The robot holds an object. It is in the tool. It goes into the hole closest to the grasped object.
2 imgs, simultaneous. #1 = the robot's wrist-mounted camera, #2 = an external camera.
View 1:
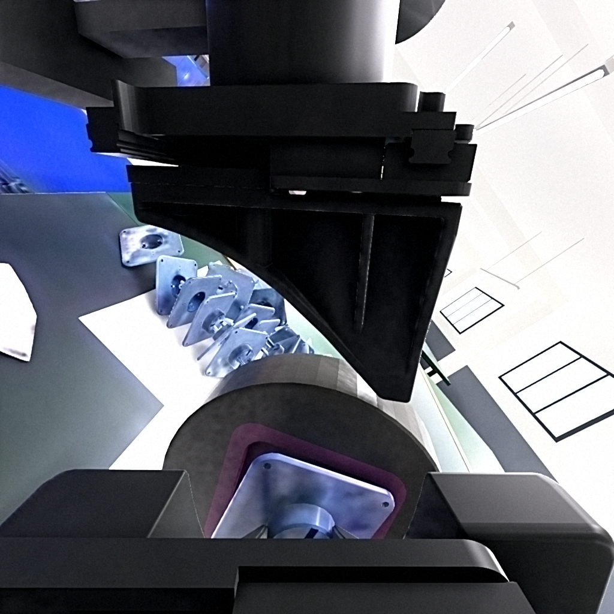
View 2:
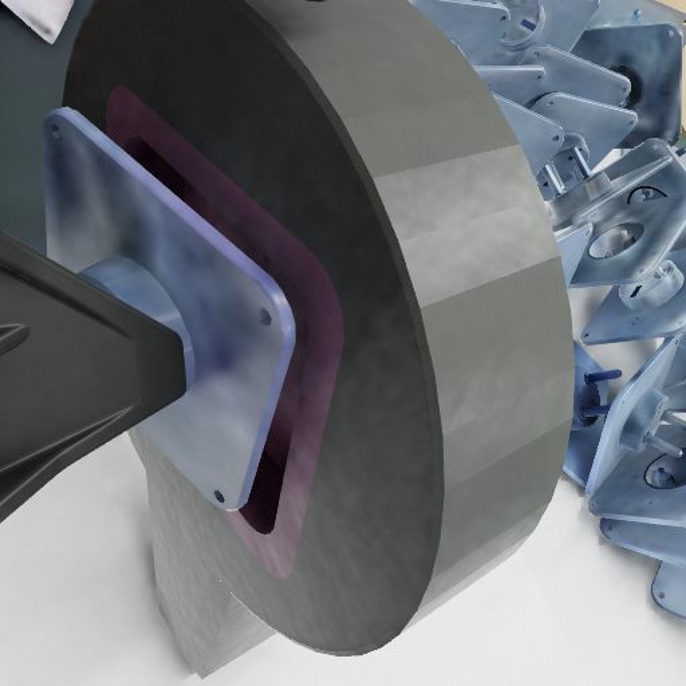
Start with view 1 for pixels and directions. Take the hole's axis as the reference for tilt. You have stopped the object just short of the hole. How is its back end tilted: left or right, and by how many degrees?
Right, 10°

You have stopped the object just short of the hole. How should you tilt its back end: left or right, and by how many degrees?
Left, 10°

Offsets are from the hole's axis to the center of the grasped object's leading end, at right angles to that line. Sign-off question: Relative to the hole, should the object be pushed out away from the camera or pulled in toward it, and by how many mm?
Out away from the camera, 8.8 mm

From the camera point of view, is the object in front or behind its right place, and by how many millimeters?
In front, 8.8 mm

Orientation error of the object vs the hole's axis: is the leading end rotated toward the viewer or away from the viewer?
toward

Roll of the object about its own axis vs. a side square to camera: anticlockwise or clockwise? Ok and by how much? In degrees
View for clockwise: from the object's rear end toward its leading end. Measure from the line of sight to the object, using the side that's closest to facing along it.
clockwise, 25°

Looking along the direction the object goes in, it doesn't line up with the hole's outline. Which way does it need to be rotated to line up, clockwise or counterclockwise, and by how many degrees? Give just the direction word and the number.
counterclockwise 8

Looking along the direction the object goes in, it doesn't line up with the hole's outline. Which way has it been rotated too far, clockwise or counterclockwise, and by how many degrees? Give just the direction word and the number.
clockwise 8
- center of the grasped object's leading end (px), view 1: (300, 520)
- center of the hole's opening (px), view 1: (297, 514)
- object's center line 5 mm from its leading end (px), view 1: (300, 531)
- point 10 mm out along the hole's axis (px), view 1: (293, 534)
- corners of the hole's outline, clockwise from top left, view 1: (249, 435), (390, 488), (340, 585), (217, 537)
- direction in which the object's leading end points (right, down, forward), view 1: [-0.03, -0.36, 0.93]
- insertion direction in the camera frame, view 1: [0.14, -0.27, 0.95]
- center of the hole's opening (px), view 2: (197, 340)
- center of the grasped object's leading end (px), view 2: (156, 321)
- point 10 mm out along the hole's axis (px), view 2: (154, 354)
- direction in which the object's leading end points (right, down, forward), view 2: [0.65, -0.43, 0.62]
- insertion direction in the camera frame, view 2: [0.77, -0.30, 0.56]
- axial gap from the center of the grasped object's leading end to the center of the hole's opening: 9.8 mm
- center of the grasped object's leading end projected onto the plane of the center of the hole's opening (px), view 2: (200, 307)
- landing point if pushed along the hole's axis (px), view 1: (303, 501)
